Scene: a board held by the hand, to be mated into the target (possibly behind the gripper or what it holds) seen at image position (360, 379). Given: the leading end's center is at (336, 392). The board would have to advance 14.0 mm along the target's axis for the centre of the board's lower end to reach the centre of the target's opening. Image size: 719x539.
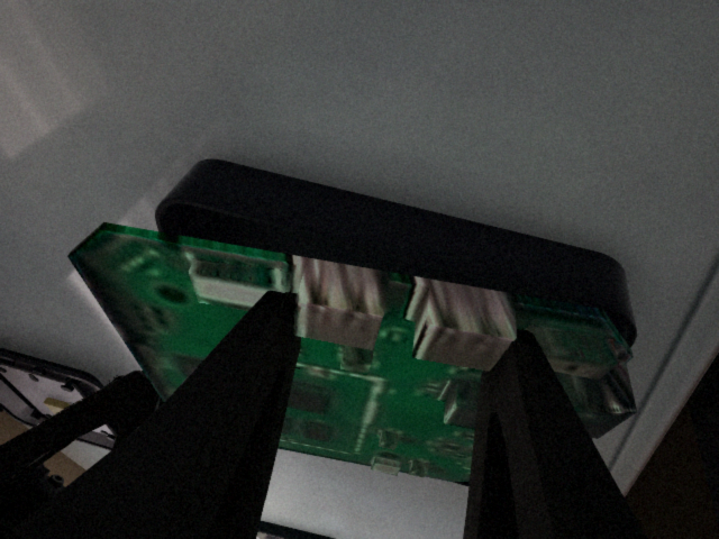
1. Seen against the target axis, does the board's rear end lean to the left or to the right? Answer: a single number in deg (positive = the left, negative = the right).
-6

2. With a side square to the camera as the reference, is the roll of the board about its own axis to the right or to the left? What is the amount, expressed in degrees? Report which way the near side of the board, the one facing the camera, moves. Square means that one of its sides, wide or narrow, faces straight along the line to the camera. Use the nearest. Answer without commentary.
Left, 3°

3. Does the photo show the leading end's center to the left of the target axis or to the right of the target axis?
Left

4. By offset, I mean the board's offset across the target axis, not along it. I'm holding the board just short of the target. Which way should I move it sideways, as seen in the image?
Right.

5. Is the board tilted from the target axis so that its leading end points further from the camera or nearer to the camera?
Nearer

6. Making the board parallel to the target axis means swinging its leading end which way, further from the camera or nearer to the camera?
Further

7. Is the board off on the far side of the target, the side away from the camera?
No
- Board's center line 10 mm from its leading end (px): (328, 431)
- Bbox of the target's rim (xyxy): [151, 194, 648, 490]
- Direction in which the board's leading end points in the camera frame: [0.16, -0.77, 0.62]
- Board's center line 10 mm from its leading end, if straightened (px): (324, 429)
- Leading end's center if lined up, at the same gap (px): (347, 423)
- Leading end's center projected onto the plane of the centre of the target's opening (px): (351, 347)
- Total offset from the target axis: 16.1 mm
